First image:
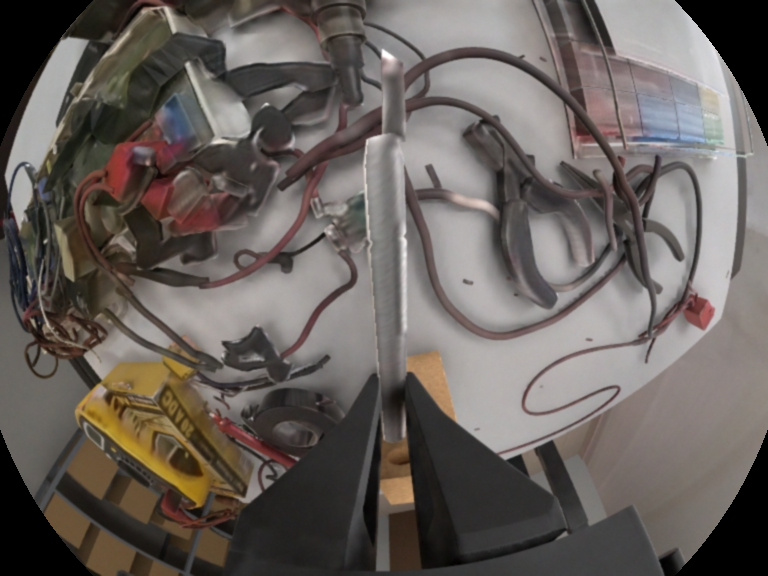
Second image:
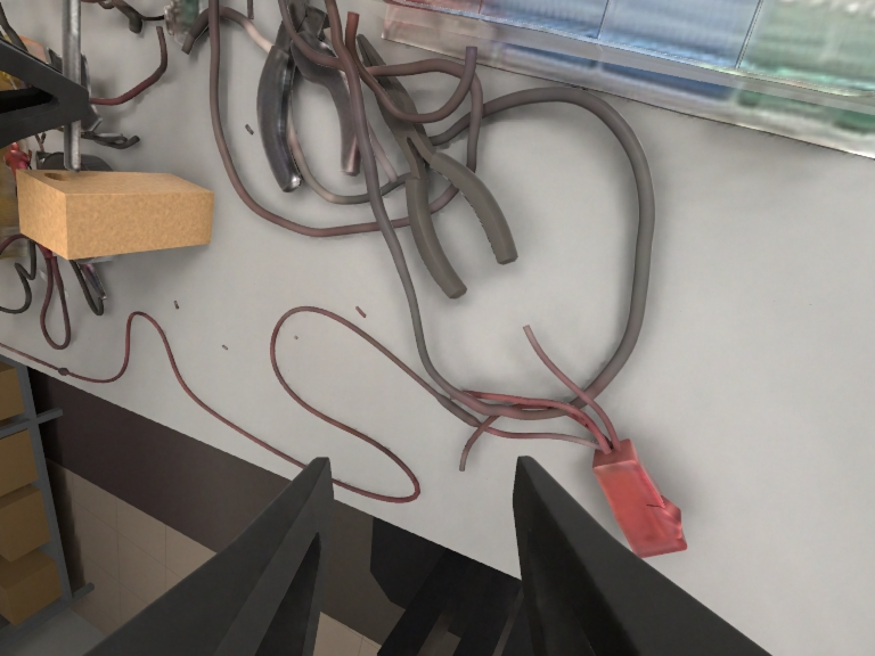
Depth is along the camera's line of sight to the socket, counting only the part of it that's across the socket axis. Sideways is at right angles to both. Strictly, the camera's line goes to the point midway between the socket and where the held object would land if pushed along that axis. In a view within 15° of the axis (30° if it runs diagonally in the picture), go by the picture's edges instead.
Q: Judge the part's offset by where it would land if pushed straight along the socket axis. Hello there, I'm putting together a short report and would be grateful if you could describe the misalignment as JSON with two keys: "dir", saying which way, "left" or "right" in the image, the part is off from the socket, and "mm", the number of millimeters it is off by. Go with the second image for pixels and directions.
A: {"dir": "right", "mm": 6}

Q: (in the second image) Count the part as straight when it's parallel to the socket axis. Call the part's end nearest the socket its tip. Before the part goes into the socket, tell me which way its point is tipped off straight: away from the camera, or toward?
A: Away

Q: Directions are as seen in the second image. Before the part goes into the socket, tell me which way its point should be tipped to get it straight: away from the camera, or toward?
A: Toward

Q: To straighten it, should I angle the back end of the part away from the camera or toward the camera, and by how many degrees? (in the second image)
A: Away from the camera, 12 degrees

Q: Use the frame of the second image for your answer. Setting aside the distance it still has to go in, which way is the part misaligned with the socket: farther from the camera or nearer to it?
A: Farther
